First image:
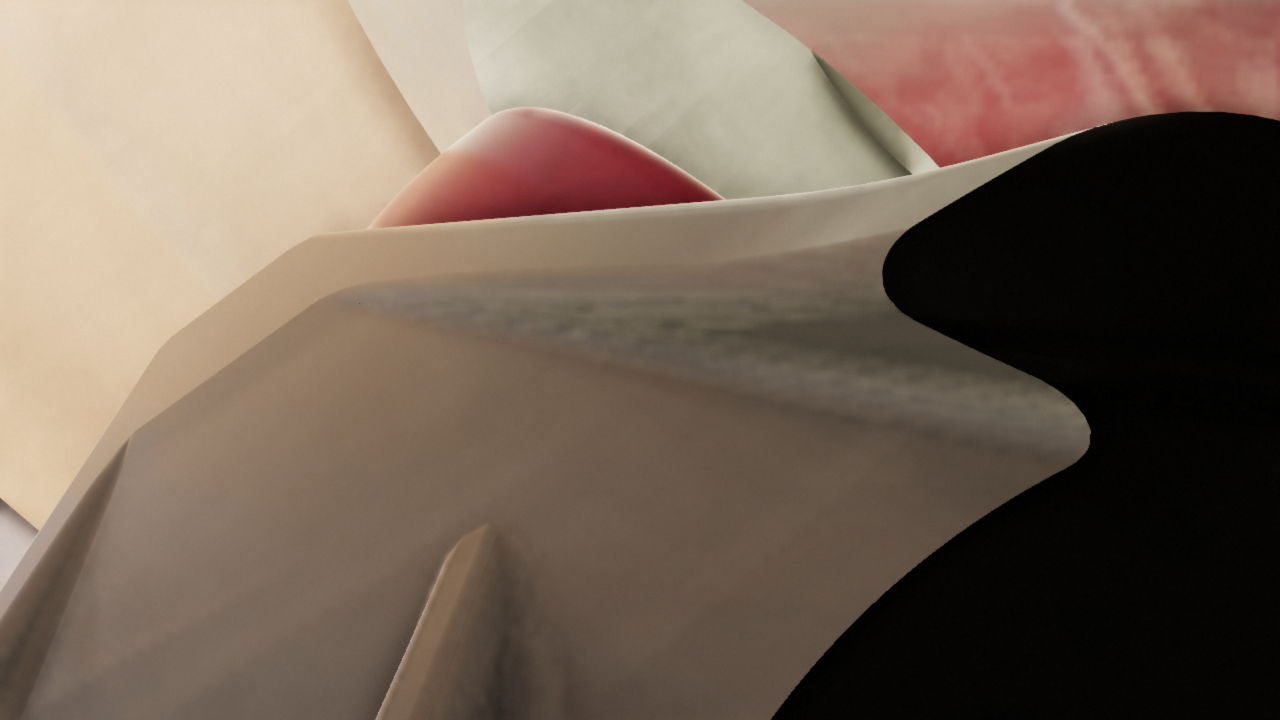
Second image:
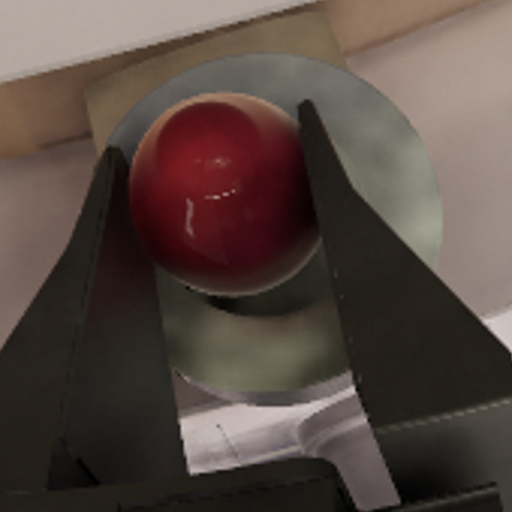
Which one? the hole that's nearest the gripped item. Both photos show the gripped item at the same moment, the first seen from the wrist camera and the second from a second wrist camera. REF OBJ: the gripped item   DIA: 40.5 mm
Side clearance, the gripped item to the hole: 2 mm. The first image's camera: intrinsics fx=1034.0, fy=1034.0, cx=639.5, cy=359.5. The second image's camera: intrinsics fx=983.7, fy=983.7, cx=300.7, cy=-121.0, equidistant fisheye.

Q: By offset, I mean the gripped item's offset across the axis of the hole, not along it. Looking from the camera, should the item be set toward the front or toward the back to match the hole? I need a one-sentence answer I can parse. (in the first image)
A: It should be set toward the front.
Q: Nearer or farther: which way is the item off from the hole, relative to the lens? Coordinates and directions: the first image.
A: Farther
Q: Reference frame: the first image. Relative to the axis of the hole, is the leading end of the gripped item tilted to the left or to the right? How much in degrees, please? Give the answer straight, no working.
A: Left, 2°
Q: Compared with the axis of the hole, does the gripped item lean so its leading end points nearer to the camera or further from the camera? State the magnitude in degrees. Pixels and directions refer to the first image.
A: Nearer, 1°
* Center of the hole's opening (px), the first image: (746, 295)
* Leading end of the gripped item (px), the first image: (737, 361)
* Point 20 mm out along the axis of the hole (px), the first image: (481, 559)
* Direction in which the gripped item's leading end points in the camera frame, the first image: [0.68, -0.70, 0.22]
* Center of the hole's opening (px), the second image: (261, 213)
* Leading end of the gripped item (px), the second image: (234, 204)
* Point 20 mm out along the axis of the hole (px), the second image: (254, 187)
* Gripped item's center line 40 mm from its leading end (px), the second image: (206, 145)
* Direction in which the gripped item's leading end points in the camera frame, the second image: [0.06, 0.55, 0.83]
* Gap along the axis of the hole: 1.4 mm
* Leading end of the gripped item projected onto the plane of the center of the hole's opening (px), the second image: (234, 206)
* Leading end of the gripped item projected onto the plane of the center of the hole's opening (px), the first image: (753, 345)
